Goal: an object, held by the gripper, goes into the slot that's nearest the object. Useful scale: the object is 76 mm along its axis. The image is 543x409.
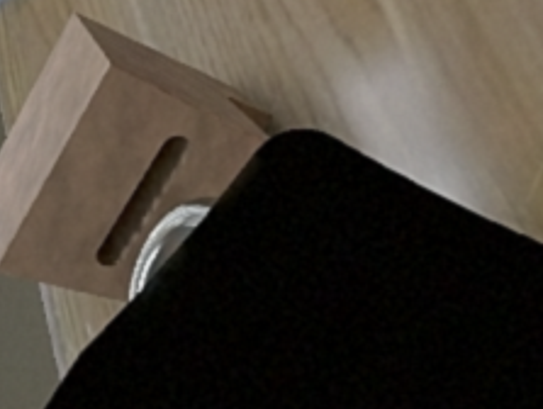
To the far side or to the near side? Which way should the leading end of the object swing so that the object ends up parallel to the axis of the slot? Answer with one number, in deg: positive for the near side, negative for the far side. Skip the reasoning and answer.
-7
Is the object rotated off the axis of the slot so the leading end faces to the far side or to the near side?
Near side
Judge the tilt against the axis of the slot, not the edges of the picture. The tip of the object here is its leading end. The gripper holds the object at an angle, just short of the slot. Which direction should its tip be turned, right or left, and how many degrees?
Right, 3 degrees
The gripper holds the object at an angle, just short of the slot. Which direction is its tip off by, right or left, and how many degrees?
Left, 3 degrees
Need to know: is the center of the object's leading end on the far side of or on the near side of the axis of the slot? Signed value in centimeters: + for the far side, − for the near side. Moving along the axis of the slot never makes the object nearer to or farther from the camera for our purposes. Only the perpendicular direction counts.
-0.44
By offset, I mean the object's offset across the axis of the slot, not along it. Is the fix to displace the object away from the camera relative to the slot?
Yes
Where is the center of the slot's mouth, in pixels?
(142, 203)
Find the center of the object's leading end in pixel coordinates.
(158, 232)
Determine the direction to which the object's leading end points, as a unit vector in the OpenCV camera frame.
[-0.47, -0.56, 0.68]
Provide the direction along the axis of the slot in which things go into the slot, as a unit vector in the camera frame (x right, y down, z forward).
[-0.39, -0.49, 0.78]
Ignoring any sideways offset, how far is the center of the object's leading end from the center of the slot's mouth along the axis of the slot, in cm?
1.93 cm
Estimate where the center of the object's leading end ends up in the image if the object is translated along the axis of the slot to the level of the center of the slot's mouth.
(136, 191)
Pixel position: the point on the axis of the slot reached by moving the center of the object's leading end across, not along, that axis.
(164, 245)
